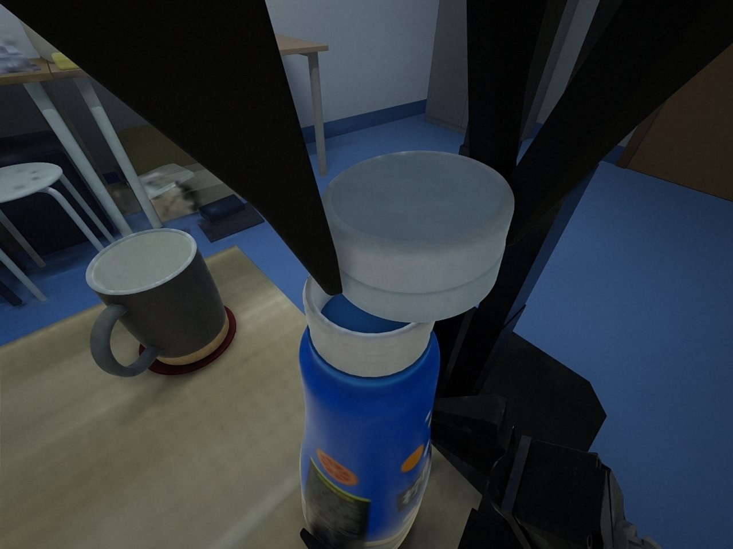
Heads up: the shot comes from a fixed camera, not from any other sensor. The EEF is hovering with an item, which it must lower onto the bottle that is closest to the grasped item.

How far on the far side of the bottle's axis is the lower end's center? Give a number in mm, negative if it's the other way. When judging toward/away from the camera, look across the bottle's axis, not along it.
5
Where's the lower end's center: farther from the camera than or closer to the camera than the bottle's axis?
Farther
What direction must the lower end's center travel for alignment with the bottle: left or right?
Left
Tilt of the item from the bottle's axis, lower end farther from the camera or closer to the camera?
Farther
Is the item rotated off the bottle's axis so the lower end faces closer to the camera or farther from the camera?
Farther
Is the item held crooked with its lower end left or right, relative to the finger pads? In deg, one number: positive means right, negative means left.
-0.2
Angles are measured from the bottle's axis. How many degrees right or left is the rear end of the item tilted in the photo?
5.9° left.
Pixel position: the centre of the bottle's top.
(371, 285)
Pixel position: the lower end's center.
(412, 259)
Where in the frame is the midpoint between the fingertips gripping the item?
(414, 253)
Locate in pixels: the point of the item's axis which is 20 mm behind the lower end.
(412, 189)
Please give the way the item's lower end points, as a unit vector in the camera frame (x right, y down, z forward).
[0.10, 0.71, 0.70]
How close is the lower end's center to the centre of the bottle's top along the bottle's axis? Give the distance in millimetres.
5 mm
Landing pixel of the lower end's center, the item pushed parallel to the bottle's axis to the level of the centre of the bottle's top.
(410, 274)
